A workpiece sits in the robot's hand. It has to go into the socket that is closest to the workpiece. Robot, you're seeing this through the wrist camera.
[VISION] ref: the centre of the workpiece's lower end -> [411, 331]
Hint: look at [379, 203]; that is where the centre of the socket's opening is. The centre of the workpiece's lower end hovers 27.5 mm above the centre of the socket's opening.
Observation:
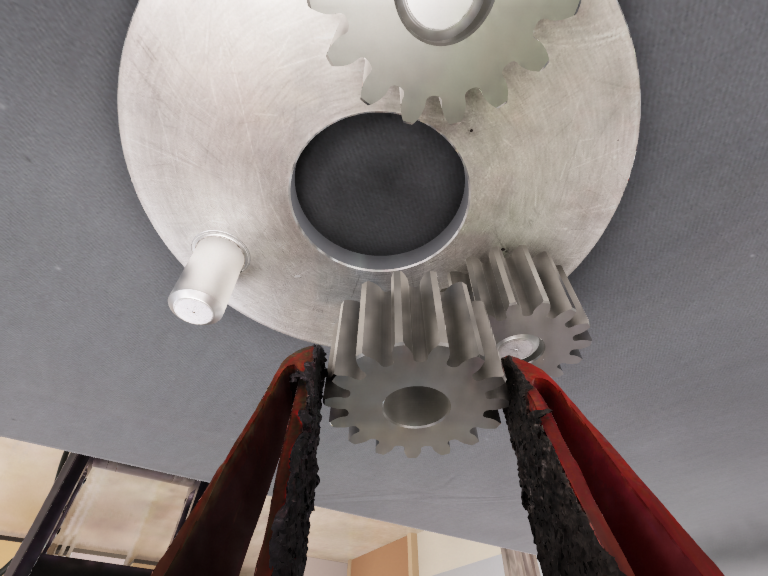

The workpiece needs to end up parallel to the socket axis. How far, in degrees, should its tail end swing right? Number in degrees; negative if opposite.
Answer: 0
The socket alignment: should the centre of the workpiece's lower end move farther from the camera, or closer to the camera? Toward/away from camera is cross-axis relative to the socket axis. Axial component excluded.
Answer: closer
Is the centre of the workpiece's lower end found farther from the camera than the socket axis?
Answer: yes
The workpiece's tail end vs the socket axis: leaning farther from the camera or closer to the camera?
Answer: closer
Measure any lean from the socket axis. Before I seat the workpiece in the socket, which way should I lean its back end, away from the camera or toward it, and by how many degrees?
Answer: Away from the camera, by 6 degrees.
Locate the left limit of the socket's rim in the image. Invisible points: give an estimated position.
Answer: [291, 206]
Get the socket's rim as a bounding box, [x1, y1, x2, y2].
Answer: [290, 113, 468, 270]
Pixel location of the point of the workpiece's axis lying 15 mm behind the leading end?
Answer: [413, 373]
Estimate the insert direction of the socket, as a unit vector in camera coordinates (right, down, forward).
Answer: [0.00, -0.69, 0.73]
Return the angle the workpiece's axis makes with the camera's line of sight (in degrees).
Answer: 44
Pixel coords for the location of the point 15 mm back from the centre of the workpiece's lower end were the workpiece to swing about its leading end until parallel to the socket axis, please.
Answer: [414, 377]
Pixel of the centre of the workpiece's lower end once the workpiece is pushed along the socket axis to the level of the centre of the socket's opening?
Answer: [407, 267]
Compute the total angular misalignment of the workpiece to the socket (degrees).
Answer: 6
